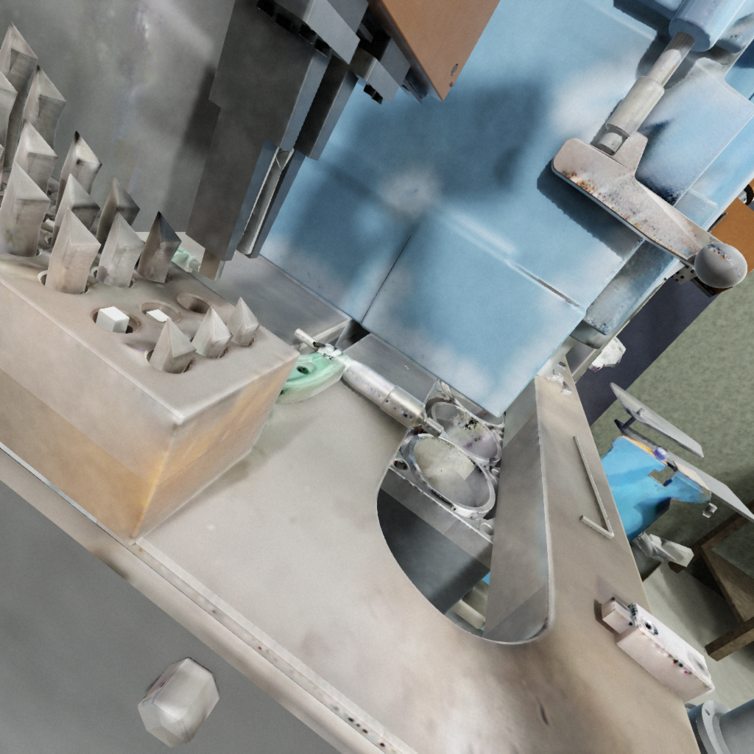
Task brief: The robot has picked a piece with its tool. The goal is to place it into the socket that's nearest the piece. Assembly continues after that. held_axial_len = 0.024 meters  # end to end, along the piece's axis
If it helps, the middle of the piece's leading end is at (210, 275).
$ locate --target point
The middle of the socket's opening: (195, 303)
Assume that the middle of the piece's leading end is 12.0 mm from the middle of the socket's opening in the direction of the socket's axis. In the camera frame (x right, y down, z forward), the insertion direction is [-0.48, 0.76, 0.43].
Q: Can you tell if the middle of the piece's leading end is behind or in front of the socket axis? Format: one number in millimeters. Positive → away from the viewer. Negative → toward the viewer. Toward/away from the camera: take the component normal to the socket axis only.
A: 1.3
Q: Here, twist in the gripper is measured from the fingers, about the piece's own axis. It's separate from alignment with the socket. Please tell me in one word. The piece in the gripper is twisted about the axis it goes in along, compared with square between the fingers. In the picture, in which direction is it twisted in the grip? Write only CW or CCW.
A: CCW
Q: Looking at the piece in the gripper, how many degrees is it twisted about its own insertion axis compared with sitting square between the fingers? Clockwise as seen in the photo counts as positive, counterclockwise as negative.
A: -14°
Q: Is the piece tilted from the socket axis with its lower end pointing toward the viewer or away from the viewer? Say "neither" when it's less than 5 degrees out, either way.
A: neither
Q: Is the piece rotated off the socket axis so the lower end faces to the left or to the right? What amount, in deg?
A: 3 degrees right
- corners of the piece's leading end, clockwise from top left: (198, 273), (206, 270), (221, 277), (214, 280)
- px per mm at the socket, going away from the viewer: 1.2
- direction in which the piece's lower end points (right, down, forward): [-0.43, 0.80, 0.42]
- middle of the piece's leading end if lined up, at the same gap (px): (205, 275)
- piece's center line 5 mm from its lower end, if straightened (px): (214, 263)
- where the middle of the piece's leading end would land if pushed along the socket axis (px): (200, 303)
